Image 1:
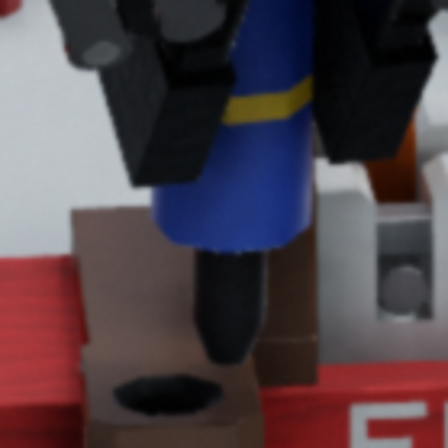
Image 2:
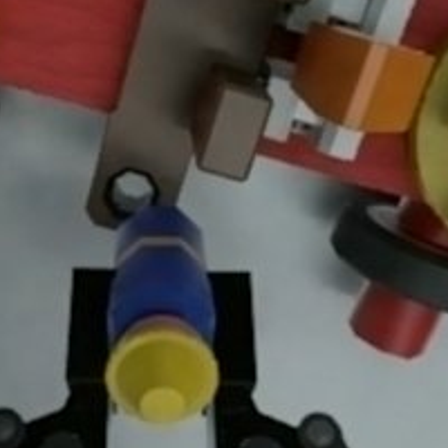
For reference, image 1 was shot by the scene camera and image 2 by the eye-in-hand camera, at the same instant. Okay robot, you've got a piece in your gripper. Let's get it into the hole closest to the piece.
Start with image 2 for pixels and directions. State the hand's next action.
Tilt the piece's back end 3 degrees closer to the camera, pivoting on its leading end. Move the piece 6.3 mm left and 2.1 mm closer to the camera. Then slide it straight in.
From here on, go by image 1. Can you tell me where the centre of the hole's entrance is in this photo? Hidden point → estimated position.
(168, 395)
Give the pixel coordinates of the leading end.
(227, 358)
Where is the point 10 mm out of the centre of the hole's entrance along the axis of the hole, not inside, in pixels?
(166, 310)
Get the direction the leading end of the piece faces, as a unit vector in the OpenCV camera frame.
[-0.02, 0.90, 0.43]
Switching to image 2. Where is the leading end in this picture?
(159, 214)
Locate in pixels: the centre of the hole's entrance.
(131, 195)
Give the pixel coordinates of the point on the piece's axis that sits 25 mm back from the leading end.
(159, 265)
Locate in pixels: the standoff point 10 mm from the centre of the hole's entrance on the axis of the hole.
(129, 210)
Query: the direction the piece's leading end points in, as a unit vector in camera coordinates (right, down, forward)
[-0.01, -0.44, 0.90]
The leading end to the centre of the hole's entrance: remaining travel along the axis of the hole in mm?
4.4 mm
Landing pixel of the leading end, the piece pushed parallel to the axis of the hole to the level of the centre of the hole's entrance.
(159, 208)
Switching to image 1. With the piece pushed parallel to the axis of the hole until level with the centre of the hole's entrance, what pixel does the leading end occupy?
(228, 396)
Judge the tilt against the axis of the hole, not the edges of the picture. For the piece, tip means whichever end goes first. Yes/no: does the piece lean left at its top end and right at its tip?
no
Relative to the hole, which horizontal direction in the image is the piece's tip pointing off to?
Left
